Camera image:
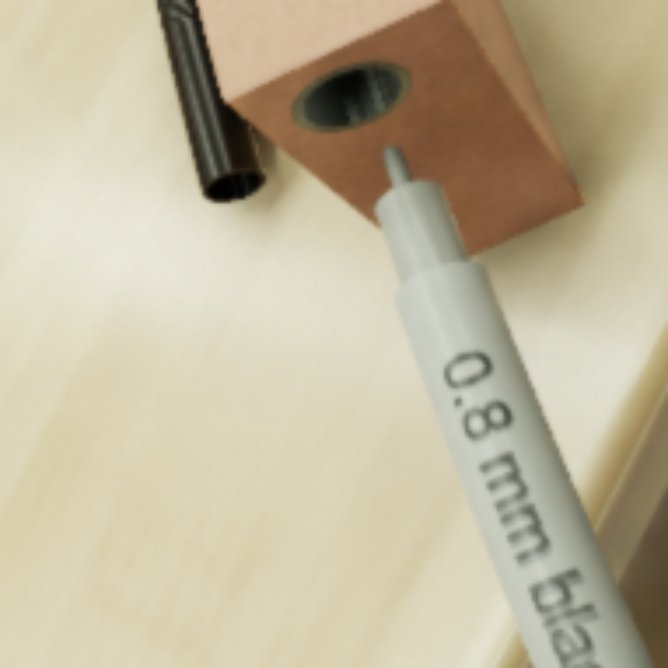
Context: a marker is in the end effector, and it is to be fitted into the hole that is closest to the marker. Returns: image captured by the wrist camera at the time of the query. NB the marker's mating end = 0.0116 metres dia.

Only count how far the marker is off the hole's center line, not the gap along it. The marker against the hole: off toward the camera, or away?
away

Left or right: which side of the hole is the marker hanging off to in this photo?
right

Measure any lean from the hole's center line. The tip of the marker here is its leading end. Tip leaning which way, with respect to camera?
Away from the camera.

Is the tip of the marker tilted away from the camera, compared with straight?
Yes
